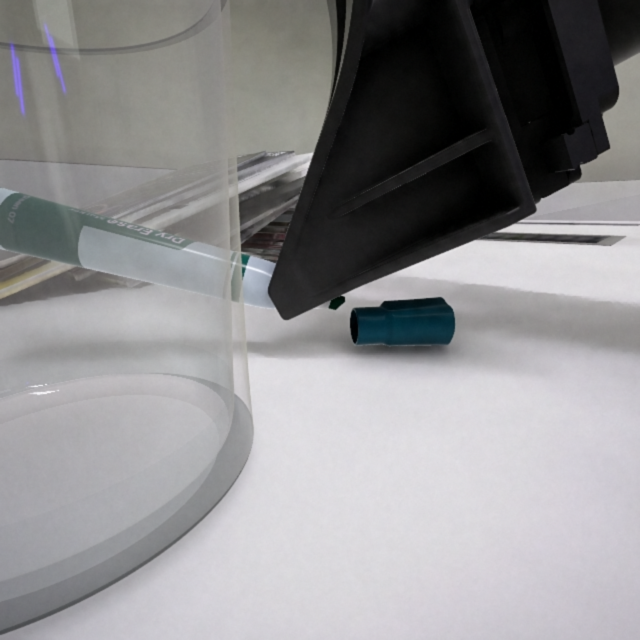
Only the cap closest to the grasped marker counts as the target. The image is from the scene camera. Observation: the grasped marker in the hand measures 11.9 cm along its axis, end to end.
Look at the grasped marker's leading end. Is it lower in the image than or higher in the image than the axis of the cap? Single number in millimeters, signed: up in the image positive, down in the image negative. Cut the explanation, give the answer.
9
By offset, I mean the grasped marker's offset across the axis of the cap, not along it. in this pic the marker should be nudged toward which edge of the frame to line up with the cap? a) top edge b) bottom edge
b
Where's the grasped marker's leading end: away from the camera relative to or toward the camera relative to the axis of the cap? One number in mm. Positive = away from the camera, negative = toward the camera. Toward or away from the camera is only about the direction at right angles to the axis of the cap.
-2
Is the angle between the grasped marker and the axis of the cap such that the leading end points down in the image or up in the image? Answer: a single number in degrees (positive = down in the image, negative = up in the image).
16.3
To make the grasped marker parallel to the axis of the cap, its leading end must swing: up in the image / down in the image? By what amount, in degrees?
16.3° up
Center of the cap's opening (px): (354, 326)
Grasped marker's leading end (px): (343, 302)
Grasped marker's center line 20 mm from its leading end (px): (289, 288)
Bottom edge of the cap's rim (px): (354, 343)
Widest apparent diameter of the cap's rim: 34 px
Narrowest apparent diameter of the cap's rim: 8 px
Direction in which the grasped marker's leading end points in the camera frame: [0.96, 0.23, 0.12]
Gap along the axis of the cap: 4 mm
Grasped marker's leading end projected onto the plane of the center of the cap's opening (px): (354, 302)
